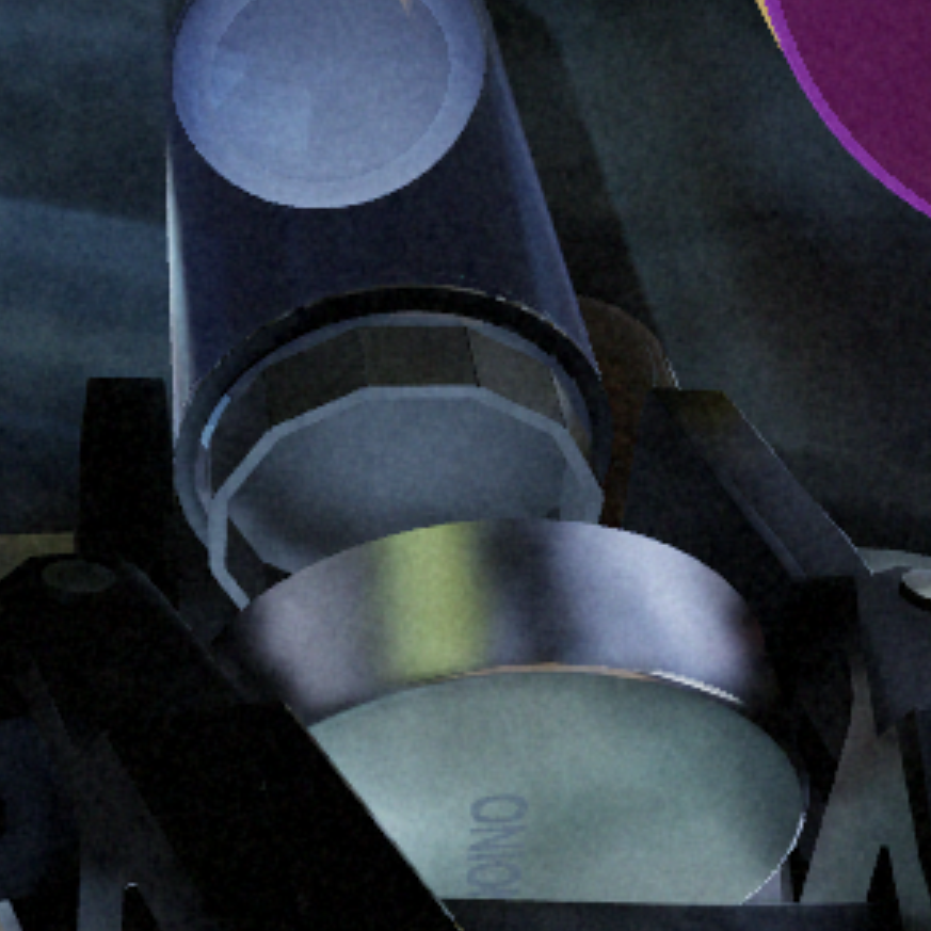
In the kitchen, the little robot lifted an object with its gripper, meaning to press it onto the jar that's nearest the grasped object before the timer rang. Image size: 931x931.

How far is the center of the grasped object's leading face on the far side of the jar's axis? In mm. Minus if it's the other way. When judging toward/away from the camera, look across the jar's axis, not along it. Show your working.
Leading end at [469, 706], jar at [402, 534]
Gap along the axis ≈ 34.2 mm
Pushed straight on, it lands at [416, 414]
Its miss has a component of 115.9 px nearer to the camera
Scale that way ≈ 7.9 px/mm
Offset = 115.9 / 7.9 = 14.7 mm
So: -14.7
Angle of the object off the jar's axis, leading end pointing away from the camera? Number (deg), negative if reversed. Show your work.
If it were straight, the object would be seen about 50° from end-on
It's seen about 55° from end-on
Its rear end leans 55 - 50 = 5° further from the camera, so its leading end points nearer to the camera
So: -5
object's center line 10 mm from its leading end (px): [489, 819]
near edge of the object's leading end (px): [440, 522]
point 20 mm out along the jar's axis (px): [428, 693]
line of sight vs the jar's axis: 45°
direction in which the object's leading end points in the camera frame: [0.00, -0.74, 0.68]
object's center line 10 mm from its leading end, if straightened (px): [488, 812]
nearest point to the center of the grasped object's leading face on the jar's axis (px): [449, 826]
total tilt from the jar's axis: 5°
